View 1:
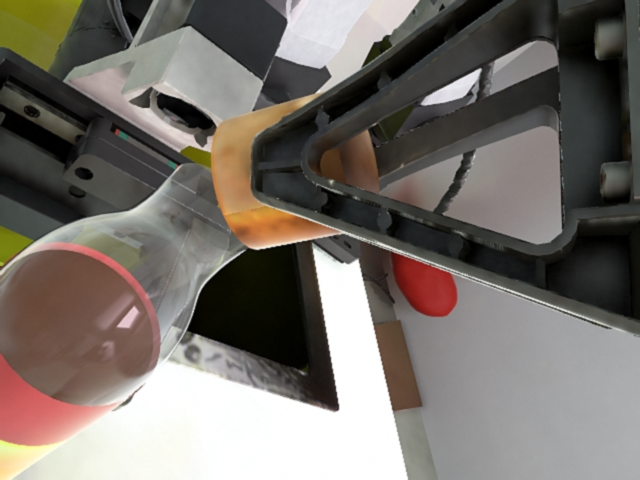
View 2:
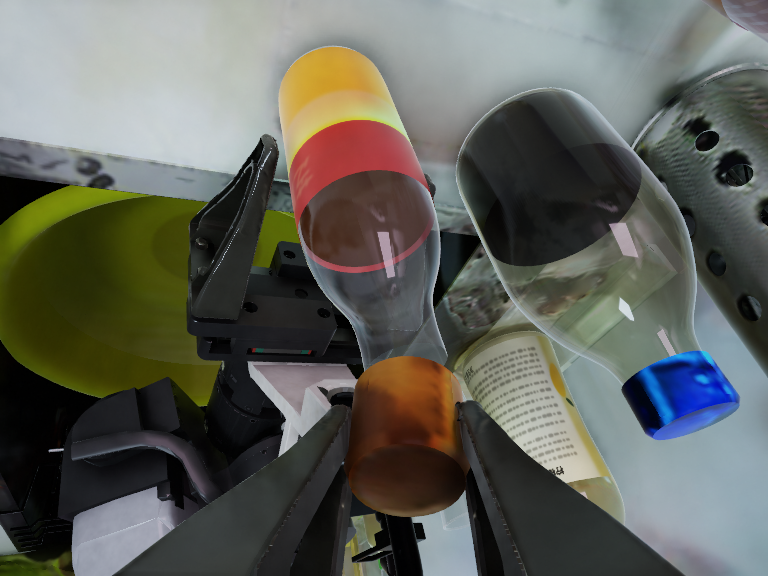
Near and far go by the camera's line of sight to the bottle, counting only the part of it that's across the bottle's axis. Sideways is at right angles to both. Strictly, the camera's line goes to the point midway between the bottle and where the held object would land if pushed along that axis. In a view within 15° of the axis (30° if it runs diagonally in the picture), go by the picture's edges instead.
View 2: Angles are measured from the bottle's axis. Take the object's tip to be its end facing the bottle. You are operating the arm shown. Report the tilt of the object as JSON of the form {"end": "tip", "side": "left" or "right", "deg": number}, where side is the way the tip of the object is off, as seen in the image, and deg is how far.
{"end": "tip", "side": "right", "deg": 11}

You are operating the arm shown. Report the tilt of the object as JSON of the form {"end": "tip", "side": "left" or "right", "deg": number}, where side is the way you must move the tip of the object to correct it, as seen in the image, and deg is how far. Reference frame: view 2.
{"end": "tip", "side": "left", "deg": 11}

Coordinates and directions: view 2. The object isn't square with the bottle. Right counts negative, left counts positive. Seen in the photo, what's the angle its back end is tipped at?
11°

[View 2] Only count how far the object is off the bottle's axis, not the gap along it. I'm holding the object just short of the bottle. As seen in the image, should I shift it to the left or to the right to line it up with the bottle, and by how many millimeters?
To the right, 2.2 mm

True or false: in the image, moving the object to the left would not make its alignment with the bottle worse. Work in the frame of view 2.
False

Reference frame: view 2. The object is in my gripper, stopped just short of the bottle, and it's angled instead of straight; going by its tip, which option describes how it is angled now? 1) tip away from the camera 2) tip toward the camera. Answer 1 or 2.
1

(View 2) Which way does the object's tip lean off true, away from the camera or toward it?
Away

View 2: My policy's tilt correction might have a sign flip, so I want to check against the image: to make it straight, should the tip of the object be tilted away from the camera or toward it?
The tip should be tilted toward the camera.
